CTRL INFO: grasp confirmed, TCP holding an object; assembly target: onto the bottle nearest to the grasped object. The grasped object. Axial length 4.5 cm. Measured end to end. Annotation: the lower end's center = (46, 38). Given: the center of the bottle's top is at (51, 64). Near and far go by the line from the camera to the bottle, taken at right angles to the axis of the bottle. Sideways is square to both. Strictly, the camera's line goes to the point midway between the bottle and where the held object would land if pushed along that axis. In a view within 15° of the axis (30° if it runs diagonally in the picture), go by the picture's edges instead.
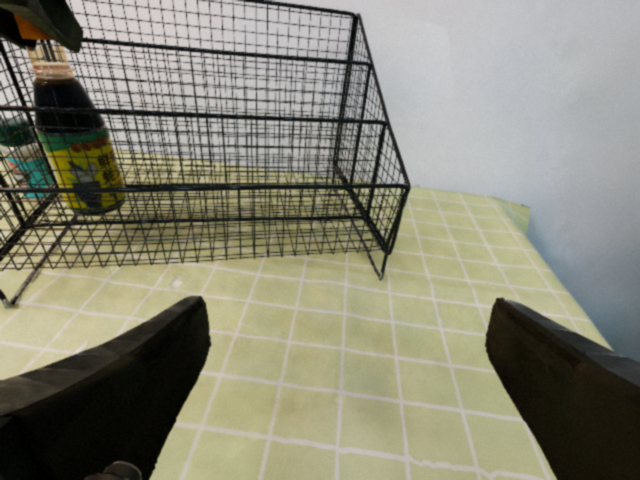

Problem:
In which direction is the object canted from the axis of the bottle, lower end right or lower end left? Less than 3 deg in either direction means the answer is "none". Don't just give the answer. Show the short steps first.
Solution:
Lower end at (46, 38)
10 mm back along its center line: (41, 23)
If it were straight, that would be at (41, 23)
The difference has a component of 0.4 px left
At about 1.58 px/mm, that's 0.4 / 1.58 = 0.3 mm
Its top leans asin(0.3 / 10) = 2° that way, so its lower end points right
Answer: none
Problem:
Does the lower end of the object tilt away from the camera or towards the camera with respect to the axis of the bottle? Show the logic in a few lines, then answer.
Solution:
If it were straight, the object would be seen about 83° from end-on
It's seen about 86° from end-on
Its top leans 86 - 83 = 3° away from the camera, so its lower end points towards the camera
Answer: Towards
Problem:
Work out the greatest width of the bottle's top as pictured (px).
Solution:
38 px
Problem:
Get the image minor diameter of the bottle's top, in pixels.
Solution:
6 px
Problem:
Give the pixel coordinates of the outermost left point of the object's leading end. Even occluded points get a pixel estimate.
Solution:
(21, 38)
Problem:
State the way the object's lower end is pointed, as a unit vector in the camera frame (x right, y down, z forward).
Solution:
[-0.05, 0.82, 0.57]
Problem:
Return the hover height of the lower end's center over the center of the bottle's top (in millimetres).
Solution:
19.9 mm
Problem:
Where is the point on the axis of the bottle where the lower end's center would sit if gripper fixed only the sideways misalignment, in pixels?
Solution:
(41, 37)
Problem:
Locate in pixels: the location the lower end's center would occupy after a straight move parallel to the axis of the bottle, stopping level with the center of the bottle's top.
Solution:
(55, 65)
